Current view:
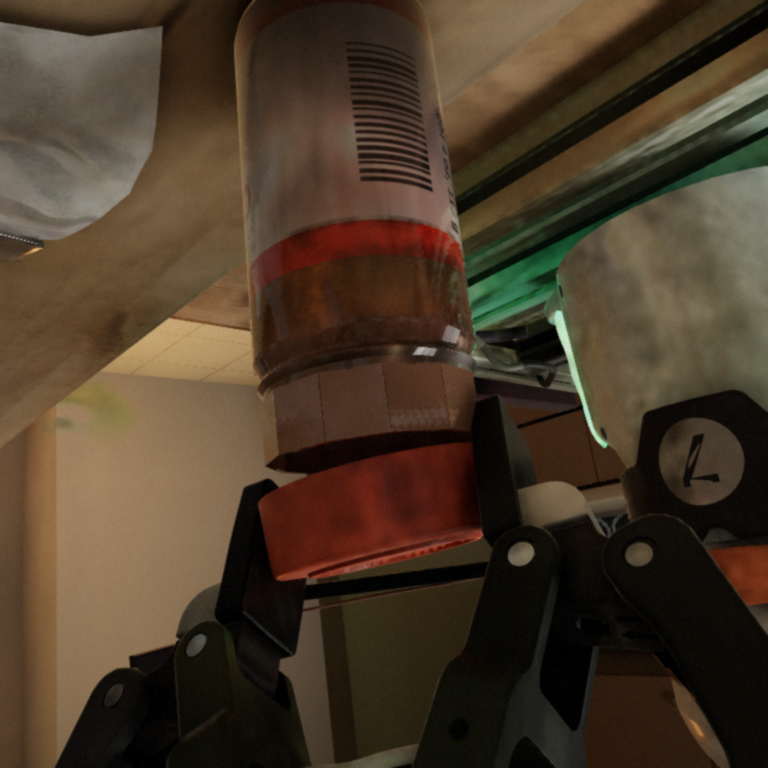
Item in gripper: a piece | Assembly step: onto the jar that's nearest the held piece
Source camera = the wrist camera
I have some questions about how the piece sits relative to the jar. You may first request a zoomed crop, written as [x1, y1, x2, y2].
[70, 280, 530, 740]
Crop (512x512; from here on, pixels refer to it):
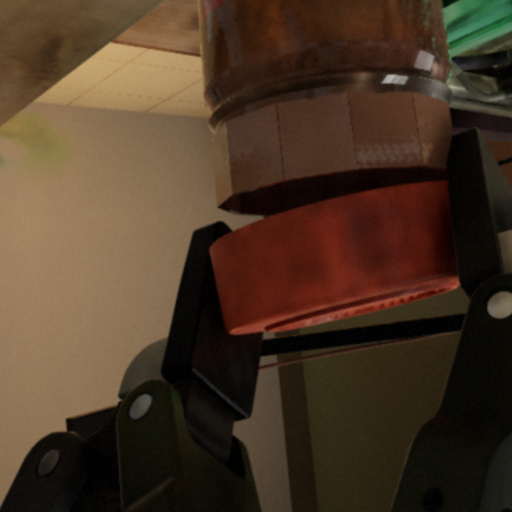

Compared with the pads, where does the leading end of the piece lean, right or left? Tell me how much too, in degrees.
right, 2°

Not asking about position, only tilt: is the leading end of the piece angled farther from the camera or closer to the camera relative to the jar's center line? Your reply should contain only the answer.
farther

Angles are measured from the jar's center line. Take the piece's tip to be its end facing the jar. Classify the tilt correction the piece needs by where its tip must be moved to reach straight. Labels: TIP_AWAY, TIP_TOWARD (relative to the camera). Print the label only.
TIP_TOWARD

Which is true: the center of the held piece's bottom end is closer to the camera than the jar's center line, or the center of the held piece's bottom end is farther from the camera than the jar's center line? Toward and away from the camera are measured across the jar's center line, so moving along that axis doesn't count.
farther

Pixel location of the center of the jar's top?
[341, 194]

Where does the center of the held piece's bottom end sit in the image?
[344, 221]

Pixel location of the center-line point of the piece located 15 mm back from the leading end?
[360, 292]

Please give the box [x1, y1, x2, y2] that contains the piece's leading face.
[210, 179, 476, 255]

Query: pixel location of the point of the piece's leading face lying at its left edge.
[210, 252]

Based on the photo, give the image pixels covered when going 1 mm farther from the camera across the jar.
0.8

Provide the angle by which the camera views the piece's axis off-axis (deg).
81°

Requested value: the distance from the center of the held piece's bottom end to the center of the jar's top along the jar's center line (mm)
5.0 mm

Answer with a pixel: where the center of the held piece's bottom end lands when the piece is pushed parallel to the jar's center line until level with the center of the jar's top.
[341, 197]

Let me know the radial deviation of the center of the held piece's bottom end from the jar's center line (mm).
3.8 mm
